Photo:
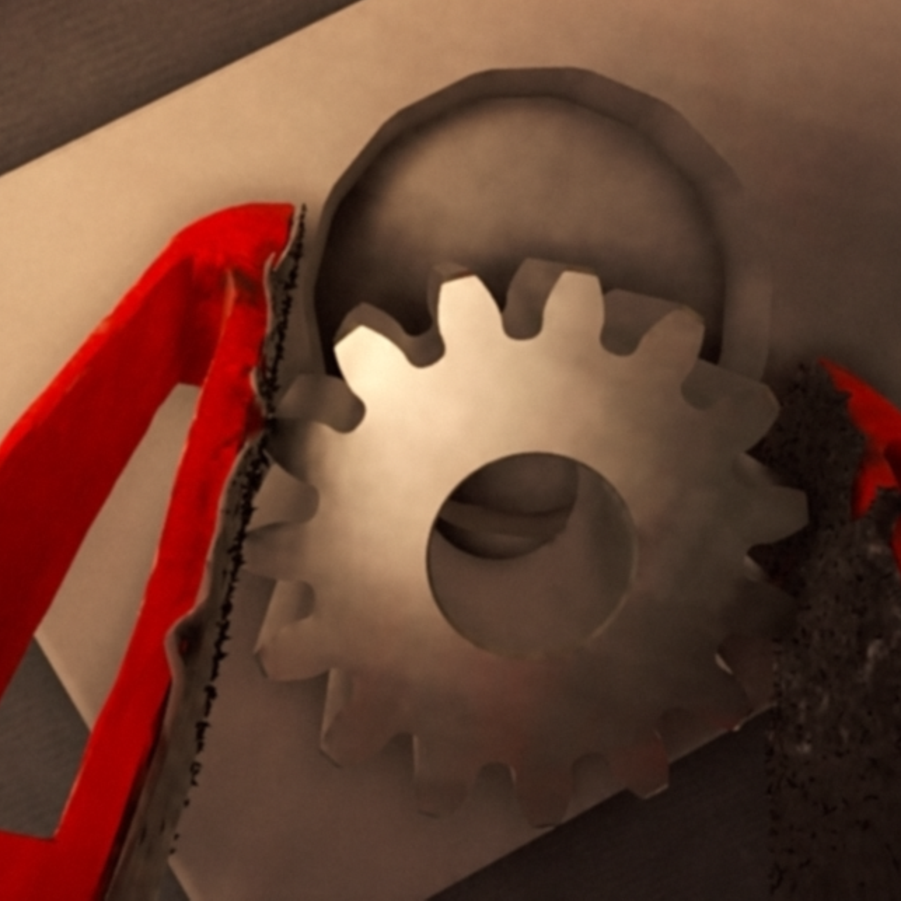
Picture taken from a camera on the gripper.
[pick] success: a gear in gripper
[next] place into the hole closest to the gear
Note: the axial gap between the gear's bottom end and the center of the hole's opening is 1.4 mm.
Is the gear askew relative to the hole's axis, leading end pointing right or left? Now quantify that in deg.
0°
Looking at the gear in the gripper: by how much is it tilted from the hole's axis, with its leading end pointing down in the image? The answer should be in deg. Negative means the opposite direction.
-4
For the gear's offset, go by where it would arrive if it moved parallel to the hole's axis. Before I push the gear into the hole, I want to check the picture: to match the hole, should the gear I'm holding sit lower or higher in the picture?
higher
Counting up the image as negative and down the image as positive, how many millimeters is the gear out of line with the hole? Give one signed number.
+16.6 mm
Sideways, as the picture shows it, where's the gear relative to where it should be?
Too far left
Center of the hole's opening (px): (544, 306)
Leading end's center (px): (499, 482)
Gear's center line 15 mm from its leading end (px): (517, 520)
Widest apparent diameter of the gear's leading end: 446 px
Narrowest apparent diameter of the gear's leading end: 431 px
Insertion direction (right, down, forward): [-0.12, -0.07, 0.99]
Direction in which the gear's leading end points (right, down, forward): [-0.12, -0.14, 0.98]
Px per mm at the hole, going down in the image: 10.5
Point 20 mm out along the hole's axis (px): (578, 305)
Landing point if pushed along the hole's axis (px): (498, 480)
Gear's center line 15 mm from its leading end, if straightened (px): (517, 509)
